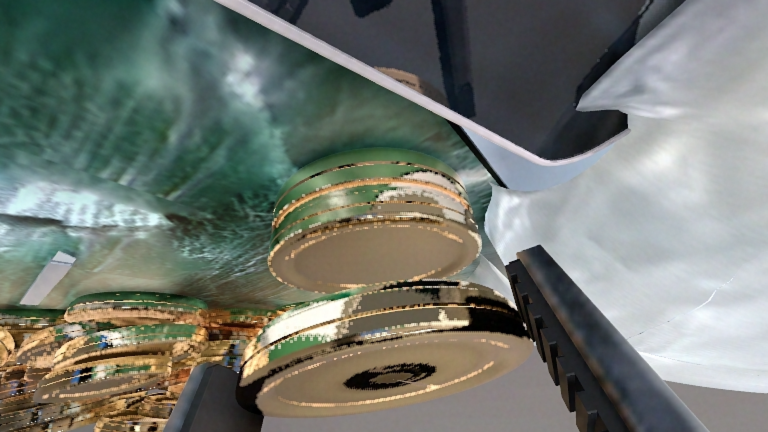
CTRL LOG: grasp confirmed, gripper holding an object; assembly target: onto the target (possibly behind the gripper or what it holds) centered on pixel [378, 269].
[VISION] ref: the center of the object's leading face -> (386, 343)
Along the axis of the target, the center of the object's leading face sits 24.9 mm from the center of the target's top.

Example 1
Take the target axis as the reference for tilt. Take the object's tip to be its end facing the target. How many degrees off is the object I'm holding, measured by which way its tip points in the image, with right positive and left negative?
-3°
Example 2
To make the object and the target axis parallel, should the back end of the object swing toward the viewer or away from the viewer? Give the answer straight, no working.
Away
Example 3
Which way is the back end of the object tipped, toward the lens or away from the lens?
Toward the lens
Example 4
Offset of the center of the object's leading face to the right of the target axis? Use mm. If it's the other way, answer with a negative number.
0.3
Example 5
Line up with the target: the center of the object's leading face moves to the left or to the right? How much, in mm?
0.3 mm left
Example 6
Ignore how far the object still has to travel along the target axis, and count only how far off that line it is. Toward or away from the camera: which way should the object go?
Away from the camera
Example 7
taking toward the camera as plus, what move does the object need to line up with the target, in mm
-7.6 mm
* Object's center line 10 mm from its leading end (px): (391, 383)
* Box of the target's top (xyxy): [267, 218, 483, 295]
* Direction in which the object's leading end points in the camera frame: [-0.15, -0.72, 0.68]
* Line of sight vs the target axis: 71°
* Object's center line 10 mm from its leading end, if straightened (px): (390, 384)
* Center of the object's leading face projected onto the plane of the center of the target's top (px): (378, 261)
